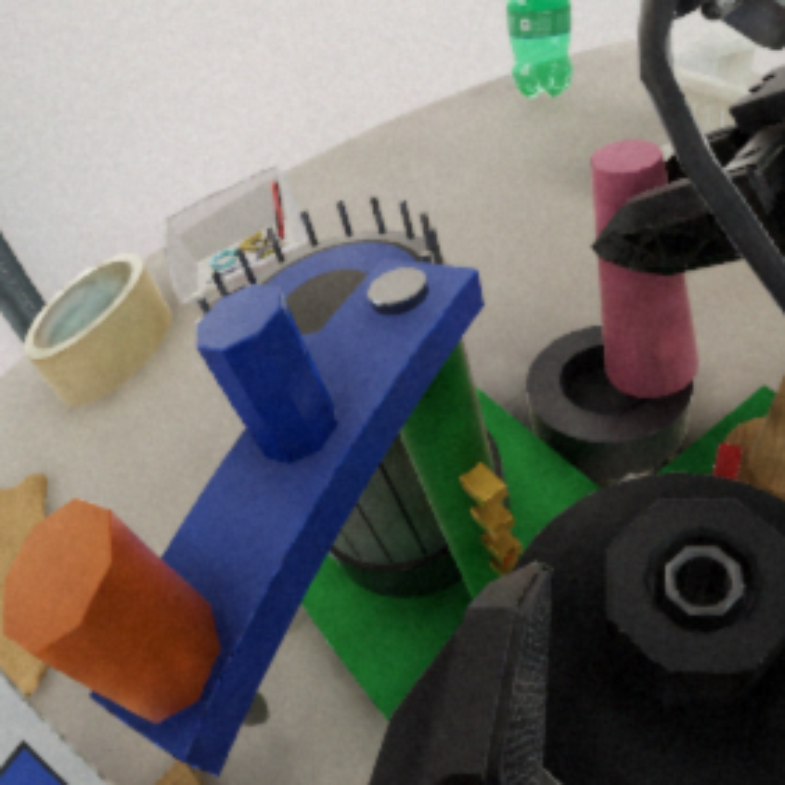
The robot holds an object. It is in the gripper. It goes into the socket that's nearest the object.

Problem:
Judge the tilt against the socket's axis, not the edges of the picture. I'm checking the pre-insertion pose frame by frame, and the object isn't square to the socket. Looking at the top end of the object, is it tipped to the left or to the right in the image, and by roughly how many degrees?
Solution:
To the left, about 7°
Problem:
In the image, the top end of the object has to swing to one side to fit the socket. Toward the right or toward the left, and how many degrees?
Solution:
Toward the right, 7°
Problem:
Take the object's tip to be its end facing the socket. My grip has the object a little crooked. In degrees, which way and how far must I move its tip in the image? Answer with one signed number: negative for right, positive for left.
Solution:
7°
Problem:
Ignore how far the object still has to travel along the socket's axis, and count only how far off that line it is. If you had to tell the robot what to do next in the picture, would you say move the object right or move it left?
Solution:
I'd say move it left.
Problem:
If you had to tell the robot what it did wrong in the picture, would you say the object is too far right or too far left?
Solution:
I'd say it's too far right.
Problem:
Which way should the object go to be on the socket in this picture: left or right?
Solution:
left
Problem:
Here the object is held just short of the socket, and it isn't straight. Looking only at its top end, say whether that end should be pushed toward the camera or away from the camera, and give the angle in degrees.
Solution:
Away from the camera, 3°
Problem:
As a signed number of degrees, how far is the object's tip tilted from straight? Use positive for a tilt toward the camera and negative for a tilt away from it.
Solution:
-3°
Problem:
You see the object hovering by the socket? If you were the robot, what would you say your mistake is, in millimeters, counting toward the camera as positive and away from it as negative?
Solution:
-2.9 mm
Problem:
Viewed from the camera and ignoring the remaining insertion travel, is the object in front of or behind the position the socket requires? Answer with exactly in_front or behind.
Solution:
behind
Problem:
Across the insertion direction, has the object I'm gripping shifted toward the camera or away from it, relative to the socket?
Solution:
It has shifted away from the camera.
